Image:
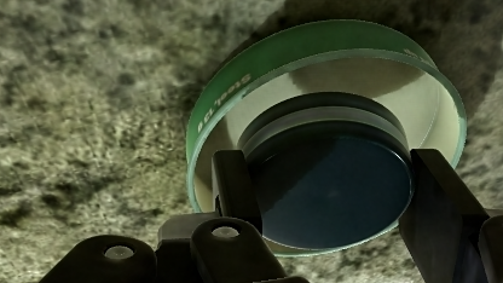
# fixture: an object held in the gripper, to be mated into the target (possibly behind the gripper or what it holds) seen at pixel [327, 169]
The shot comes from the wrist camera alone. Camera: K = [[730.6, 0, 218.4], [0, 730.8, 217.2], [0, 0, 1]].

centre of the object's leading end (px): (319, 155)
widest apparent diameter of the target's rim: 277 px
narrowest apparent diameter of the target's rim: 181 px
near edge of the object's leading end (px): (297, 94)
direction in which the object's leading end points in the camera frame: [-0.01, -0.77, 0.64]
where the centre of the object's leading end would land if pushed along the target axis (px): (310, 131)
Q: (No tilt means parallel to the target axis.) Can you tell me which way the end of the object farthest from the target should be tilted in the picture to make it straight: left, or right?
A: Right
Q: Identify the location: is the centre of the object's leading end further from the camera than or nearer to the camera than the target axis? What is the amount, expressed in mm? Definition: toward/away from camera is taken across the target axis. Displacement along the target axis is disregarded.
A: 15.3 mm nearer
